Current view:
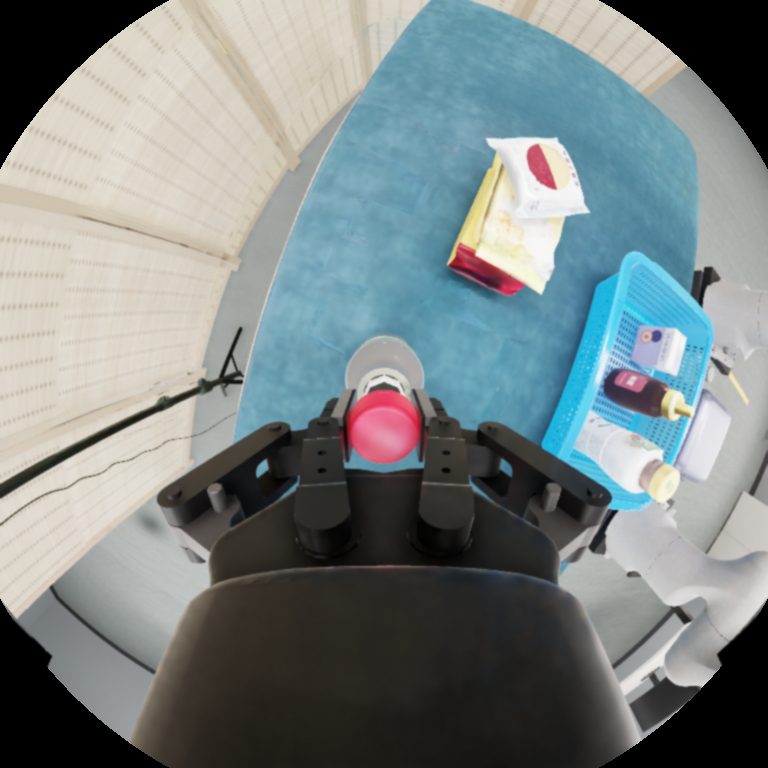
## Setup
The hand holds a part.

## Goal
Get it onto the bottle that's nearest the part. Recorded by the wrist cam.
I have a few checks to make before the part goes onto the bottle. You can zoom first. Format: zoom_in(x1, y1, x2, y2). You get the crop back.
zoom_in(320, 340, 450, 470)
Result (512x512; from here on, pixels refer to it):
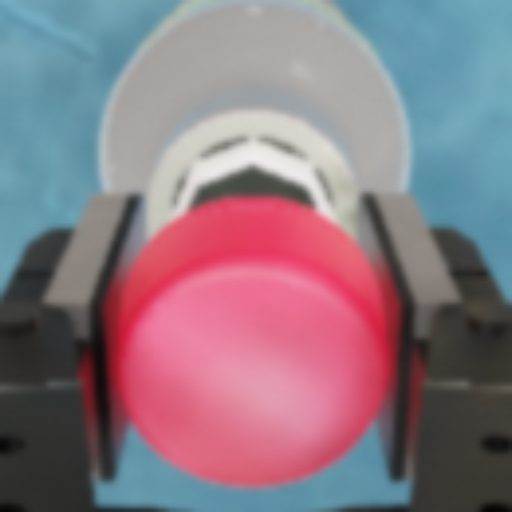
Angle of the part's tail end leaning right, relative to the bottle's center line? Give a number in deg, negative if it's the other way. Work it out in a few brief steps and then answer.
Leading end at [251, 316]
10 mm back along its center line: [252, 357]
If it were straight, that would be at [251, 346]
The difference has a component of 1.4 px right
At about 9.08 px/mm, that's 1.4 / 9.08 = 0.2 mm
Its tail end leans asin(0.2 / 10) = 1° that way, so its leading end points left
So: +1
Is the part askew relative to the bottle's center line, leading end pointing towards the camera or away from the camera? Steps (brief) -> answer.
Leading end at [251, 316]
10 mm back along its center line: [252, 357]
If it were straight, that would be at [251, 346]
The difference has a component of 11.2 px away from the camera
At about 8.47 px/mm, that's 11.2 / 8.47 = 1.3 mm
Its tail end leans asin(1.3 / 10) = 7° that way, so its leading end points towards the camera
So: Towards
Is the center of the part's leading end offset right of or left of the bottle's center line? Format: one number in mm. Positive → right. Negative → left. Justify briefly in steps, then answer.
Leading end at [251, 316], bottle at [252, 240]
Gap along the axis ≈ 31.9 mm
Pushed straight on, it lands at [253, 244]
Its miss has a component of 2.1 px right
Scale that way ≈ 6.96 px/mm
Offset = 2.1 / 6.96 = 0.3 mm
So: +0.3
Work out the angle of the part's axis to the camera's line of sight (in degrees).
26 degrees
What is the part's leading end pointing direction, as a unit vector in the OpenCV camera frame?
[0.00, -0.34, 0.94]
